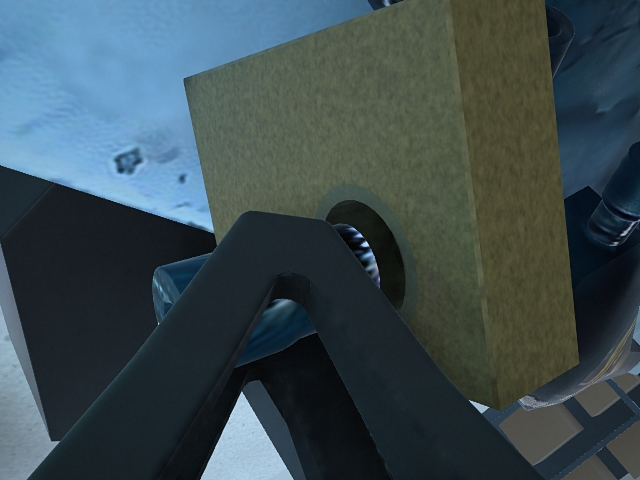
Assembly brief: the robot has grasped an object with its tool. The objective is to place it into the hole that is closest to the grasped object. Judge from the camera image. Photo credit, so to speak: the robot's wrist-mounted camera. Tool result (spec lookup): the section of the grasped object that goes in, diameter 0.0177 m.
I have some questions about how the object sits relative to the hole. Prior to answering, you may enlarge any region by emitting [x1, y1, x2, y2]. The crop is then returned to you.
[240, 90, 490, 340]
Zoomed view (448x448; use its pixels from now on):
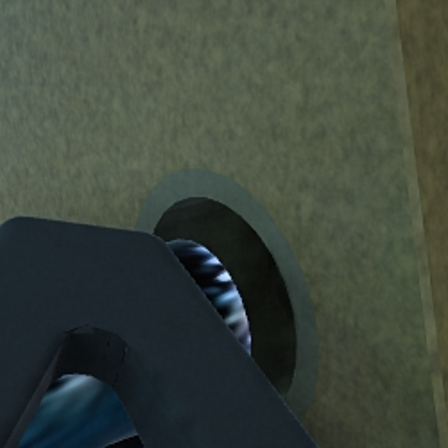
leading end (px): (200, 320)
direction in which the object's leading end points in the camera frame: [0.84, -0.23, 0.49]
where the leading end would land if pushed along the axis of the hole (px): (216, 315)
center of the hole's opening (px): (216, 310)
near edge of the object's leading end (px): (245, 304)
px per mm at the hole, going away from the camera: 6.0
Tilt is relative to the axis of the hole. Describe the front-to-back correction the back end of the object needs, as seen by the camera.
Leaning toward the camera
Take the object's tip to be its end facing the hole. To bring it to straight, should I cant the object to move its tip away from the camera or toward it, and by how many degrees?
Tip away from the camera, 3°
